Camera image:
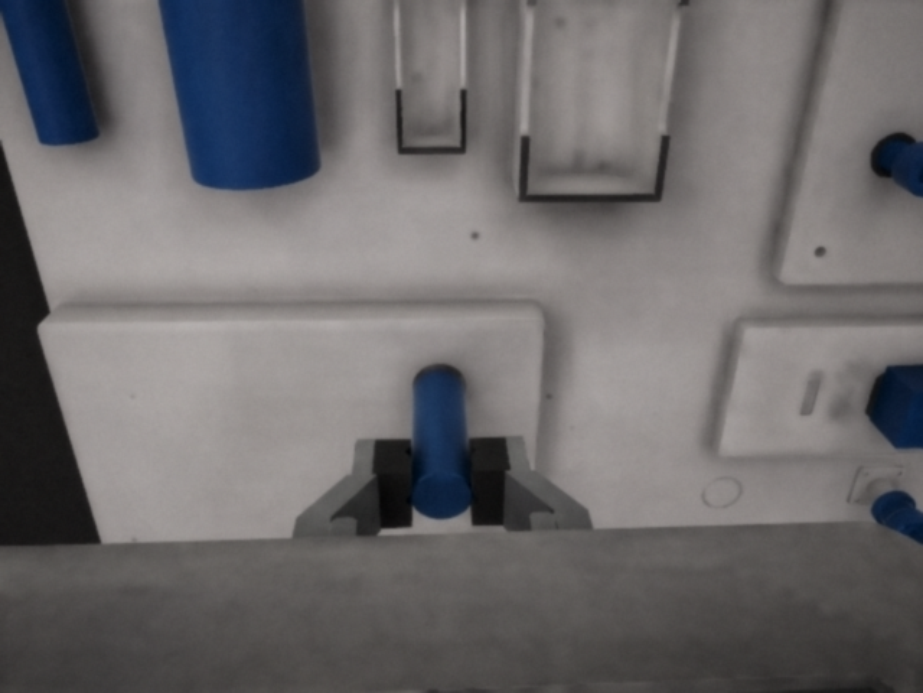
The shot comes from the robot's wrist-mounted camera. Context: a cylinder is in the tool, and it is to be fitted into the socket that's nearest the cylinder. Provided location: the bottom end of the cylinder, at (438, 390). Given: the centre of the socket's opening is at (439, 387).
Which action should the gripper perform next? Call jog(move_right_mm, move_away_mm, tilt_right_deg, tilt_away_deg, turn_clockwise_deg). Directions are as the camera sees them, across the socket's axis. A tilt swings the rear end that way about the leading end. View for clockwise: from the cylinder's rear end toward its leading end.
jog(0.2, 0.1, 0, -1, 0)
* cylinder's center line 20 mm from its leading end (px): (440, 428)
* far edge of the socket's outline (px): (439, 409)
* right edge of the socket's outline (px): (466, 386)
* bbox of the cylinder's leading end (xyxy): [413, 368, 464, 411]
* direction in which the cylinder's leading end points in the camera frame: [-0.05, -0.50, 0.86]
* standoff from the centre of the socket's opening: 2.0 mm
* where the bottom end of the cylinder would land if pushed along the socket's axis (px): (438, 386)
